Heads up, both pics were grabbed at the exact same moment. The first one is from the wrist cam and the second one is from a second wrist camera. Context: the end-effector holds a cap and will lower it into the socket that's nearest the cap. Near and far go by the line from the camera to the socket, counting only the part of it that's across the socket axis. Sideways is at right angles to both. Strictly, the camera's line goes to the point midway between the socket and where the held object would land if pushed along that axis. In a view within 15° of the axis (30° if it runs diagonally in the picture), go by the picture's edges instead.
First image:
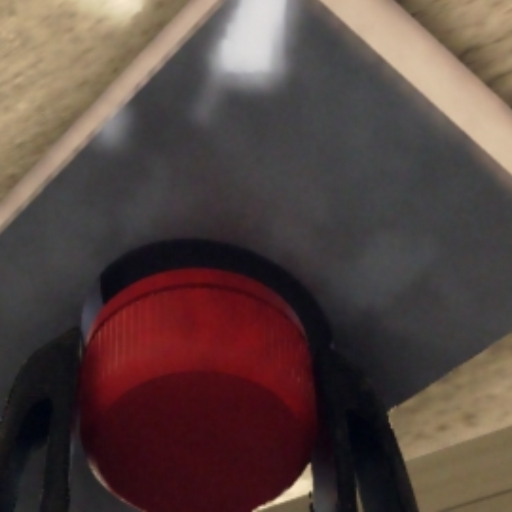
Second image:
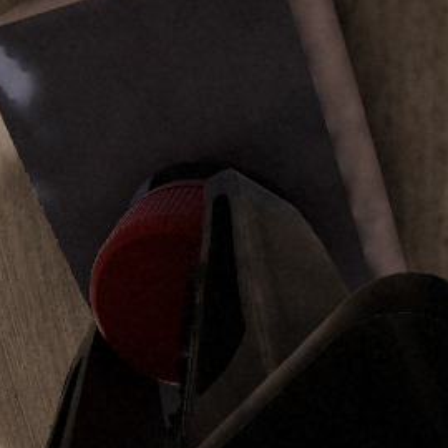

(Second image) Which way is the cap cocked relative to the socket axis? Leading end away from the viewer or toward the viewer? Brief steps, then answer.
Leading end at [202, 264]
10 mm back along its center line: [187, 290]
If it were straight, that would be at [181, 298]
The difference has a component of 9.2 px toward the viewer
At about 4.6 px/mm, that's 9.2 / 4.6 = 2.0 mm
Its tail end leans asin(2.0 / 10) = 12° that way, so its leading end points away from the viewer
Answer: Away
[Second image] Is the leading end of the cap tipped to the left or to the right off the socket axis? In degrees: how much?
1 deg left
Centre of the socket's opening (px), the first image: [205, 344]
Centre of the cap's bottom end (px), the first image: [196, 357]
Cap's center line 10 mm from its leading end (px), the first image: [197, 409]
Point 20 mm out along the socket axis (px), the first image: [176, 446]
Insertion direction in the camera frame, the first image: [0.21, -0.51, 0.84]
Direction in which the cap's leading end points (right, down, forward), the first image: [0.01, -0.52, 0.85]
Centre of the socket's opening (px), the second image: [221, 253]
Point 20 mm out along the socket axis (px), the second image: [180, 322]
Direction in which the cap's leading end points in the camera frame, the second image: [0.18, -0.38, 0.91]
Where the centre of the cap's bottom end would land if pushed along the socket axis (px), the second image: [211, 248]
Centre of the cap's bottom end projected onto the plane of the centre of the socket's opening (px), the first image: [203, 334]
